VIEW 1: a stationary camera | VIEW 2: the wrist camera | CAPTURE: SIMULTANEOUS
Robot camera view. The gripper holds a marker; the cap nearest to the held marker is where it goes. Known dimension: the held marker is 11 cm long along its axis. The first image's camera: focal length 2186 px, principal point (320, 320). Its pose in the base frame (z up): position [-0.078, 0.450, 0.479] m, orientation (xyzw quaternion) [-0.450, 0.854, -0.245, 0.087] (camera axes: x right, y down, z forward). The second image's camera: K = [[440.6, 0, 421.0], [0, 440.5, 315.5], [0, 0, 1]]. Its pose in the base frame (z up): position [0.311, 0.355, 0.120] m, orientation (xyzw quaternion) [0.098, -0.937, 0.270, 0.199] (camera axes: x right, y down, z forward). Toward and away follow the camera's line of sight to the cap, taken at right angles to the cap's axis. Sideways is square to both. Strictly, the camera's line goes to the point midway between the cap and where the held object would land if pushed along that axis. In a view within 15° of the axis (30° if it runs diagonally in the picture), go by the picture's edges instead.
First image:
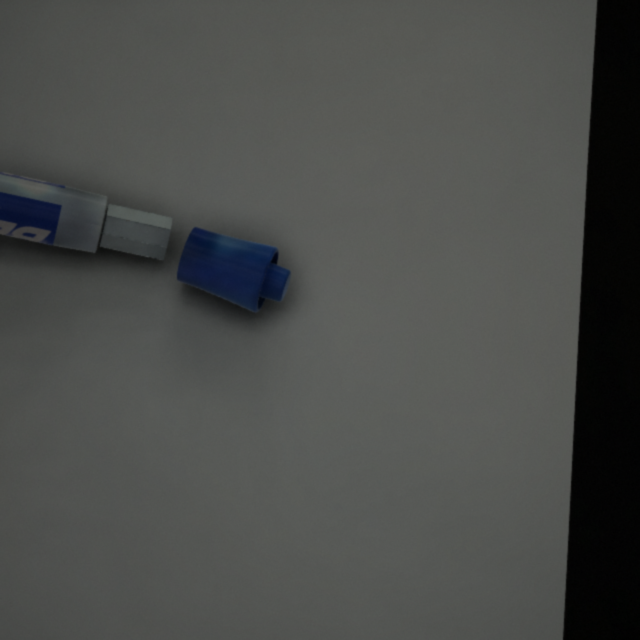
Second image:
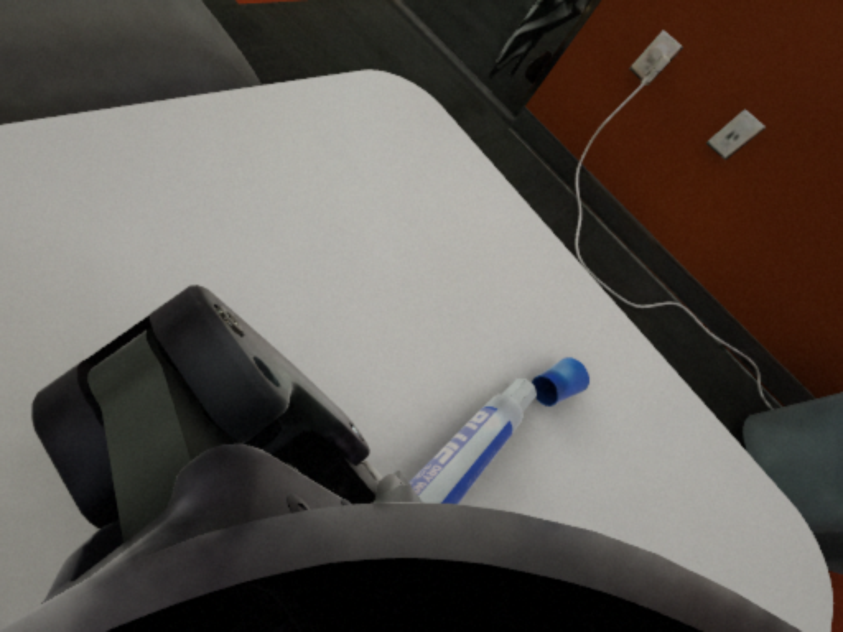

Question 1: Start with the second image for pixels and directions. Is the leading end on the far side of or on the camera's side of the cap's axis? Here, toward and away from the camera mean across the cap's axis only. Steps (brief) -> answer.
The second image: leading end at (524, 390), cap at (544, 390)
The first image: leading end at (167, 239), cap at (186, 253)
Let g be the gap along the axis, d the offset away from the second image's camera, and s the offset downward in the second image
s ≈ -5.0 mm
In the second image it looks 8.1 mm out along the axis: 0.7 g + 0.71 d + 0.01 s = 8.1
In the first image it looks 6.4 mm out along the axis: 0.98 g - 0.15 d + 0.09 s = 6.4
Solving: g = 7.6 mm, d = 4.0 mm
So: far side
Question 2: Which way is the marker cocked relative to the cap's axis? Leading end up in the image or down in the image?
up
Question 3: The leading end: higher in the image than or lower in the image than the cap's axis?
higher
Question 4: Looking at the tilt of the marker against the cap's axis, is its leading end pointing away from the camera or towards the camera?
away
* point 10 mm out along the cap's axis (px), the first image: (153, 242)
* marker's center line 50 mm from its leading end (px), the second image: (471, 449)
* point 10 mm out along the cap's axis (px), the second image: (531, 398)
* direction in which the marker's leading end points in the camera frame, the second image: [0.59, -0.35, 0.73]
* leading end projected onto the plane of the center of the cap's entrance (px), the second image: (534, 384)
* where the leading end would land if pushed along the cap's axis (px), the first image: (193, 247)
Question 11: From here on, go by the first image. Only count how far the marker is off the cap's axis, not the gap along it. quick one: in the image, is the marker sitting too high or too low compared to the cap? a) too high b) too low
a
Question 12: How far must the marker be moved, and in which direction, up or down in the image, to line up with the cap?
2.2 mm down
